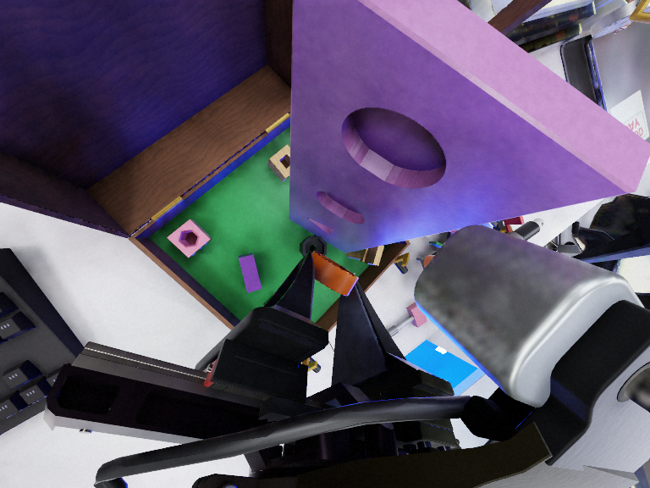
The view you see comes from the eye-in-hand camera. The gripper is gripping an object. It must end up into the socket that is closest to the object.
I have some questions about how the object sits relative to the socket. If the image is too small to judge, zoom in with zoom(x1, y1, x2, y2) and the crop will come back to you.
zoom(290, 150, 430, 290)
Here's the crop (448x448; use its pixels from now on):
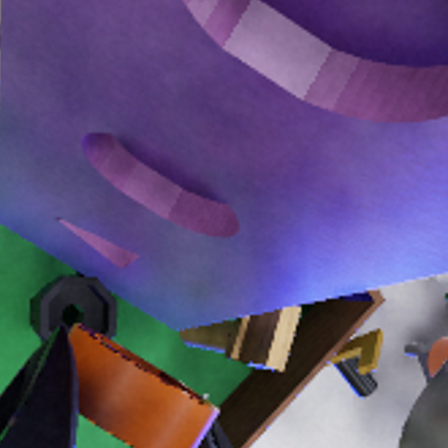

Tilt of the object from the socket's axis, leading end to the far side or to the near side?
Near side

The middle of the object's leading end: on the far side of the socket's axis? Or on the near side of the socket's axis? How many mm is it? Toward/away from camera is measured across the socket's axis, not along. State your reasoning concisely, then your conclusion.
Leading end at (147, 365), socket at (159, 187)
Gap along the axis ≈ 30.4 mm
Pushed straight in, it lands at (222, 236)
Its miss has a component of 10.0 px to the far side
Scale that way ≈ 1.47 px/mm
Offset = 10.0 / 1.47 = 6.8 mm
=> 6.8 mm to the far side

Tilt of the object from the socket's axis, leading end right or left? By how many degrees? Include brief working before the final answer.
Leading end at (147, 365)
10 mm back along its center line: (121, 408)
If it were straight, that would be at (121, 409)
The difference has a component of 0.7 px left
At about 5.1 px/mm, that's 0.7 / 5.1 = 0.1 mm
Its back end leans asin(0.1 / 10) = 1° that way, so its leading end points right
=> 1 degree right

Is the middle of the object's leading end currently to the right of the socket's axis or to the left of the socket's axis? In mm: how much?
15.7 mm right
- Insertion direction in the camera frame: [0.51, -0.85, 0.15]
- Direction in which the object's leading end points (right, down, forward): [0.52, -0.85, -0.01]
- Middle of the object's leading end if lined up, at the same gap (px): (79, 321)
